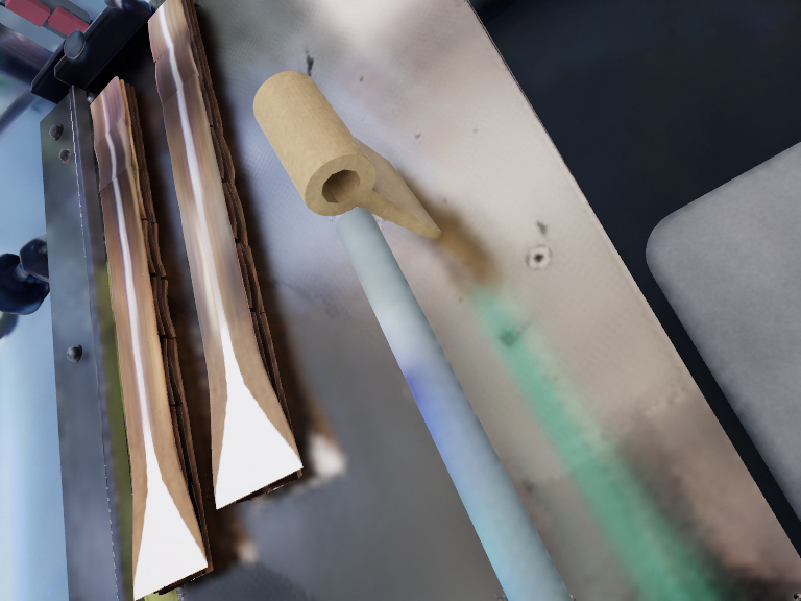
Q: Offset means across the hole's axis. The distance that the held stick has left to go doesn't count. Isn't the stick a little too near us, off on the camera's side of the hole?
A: No
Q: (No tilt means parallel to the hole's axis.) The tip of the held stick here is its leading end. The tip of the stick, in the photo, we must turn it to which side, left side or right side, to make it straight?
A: left
